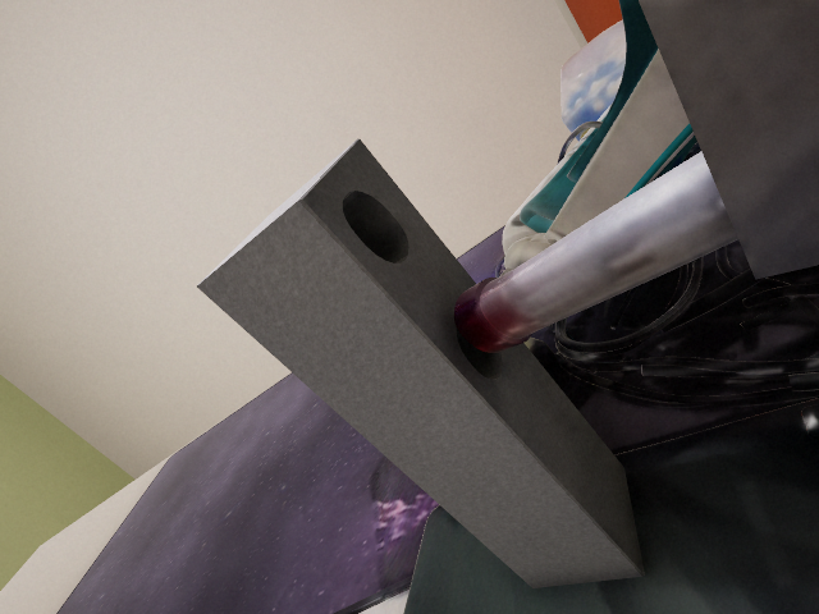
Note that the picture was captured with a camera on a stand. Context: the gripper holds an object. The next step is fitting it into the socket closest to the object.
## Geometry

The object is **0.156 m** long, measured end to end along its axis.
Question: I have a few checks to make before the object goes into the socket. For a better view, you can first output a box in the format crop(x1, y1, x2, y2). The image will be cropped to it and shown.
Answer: crop(300, 20, 790, 510)
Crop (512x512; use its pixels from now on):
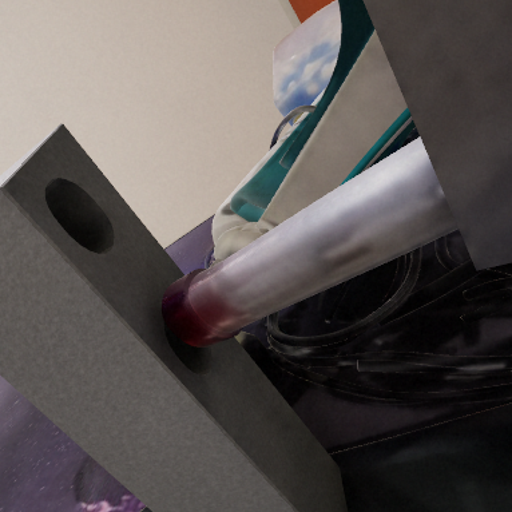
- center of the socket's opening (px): (189, 340)
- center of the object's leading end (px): (192, 314)
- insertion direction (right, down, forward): [-0.76, 0.42, 0.50]
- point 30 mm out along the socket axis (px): (330, 277)
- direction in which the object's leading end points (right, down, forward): [-0.57, 0.38, 0.72]
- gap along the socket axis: 4 mm
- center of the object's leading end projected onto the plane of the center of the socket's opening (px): (174, 323)
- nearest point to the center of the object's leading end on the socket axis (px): (207, 332)
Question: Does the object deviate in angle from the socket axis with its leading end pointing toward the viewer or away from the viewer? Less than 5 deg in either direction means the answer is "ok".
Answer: away
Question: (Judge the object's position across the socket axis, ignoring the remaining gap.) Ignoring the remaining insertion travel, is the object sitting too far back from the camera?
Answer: No.
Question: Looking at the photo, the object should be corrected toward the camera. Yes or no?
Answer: No
